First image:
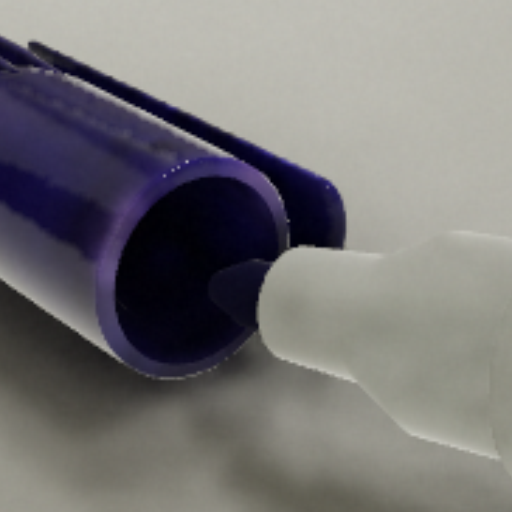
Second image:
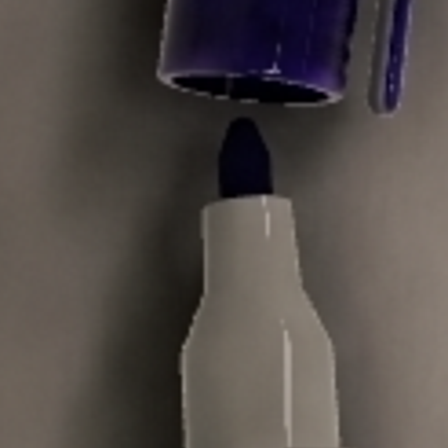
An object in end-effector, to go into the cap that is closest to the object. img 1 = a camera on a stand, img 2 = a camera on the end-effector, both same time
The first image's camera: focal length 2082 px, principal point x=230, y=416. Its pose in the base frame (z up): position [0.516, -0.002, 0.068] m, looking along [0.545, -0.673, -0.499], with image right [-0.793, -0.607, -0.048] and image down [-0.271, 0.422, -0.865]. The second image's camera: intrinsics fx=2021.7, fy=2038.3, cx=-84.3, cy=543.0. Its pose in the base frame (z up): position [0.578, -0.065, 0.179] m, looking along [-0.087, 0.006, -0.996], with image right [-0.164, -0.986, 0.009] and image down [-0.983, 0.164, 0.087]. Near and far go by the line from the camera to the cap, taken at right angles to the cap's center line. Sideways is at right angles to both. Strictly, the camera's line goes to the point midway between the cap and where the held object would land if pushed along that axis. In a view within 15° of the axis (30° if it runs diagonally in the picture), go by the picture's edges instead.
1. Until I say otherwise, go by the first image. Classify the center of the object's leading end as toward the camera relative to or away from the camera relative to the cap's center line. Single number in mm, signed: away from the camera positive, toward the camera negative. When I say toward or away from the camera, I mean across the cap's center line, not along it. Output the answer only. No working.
0

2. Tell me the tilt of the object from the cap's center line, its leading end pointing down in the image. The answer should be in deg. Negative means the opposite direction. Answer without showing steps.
13

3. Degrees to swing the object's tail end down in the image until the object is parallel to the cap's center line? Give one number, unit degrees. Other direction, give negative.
13

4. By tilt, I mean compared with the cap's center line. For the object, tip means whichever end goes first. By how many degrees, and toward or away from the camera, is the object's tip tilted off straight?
3 degrees, toward the camera.
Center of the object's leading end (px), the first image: x=213, y=285
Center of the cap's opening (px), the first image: x=197, y=271
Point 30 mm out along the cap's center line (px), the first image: x=506, y=451
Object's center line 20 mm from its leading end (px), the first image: x=453, y=336
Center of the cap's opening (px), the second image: x=249, y=88
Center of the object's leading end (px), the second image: x=241, y=116
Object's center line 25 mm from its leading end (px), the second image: x=260, y=416
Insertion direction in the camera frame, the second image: [0.13, -0.99, -0.09]
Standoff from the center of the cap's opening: 2 mm
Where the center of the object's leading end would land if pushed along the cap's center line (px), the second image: x=245, y=87
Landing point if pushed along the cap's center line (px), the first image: x=193, y=273
